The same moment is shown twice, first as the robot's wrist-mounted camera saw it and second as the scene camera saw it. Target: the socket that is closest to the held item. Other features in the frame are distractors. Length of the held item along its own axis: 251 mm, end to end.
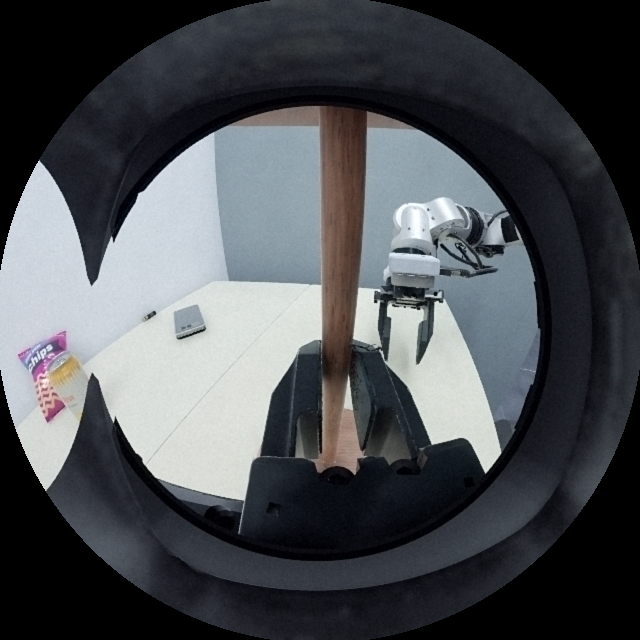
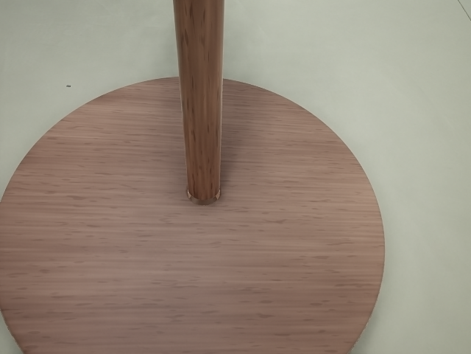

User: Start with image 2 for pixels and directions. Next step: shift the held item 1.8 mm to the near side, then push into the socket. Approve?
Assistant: Not yet. That move goes the wrong way. Tilt the held item's rear end 3° right and 10° to the near side, pivoting on its bottom. Move the held item 1.8 mm to the far side. Then guide it straight in.
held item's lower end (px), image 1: [329, 458]
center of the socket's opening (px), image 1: [328, 461]
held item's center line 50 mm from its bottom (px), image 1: [330, 441]
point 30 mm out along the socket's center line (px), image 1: [328, 447]
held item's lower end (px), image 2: [203, 188]
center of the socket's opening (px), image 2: [204, 190]
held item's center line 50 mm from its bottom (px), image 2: [200, 58]
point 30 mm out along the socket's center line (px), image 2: [206, 138]
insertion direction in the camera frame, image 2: [-0.11, 0.58, 0.81]
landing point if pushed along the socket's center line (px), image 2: [203, 194]
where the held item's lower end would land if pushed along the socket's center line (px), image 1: [329, 460]
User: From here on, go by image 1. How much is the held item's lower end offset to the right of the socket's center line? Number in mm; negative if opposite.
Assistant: +0.3
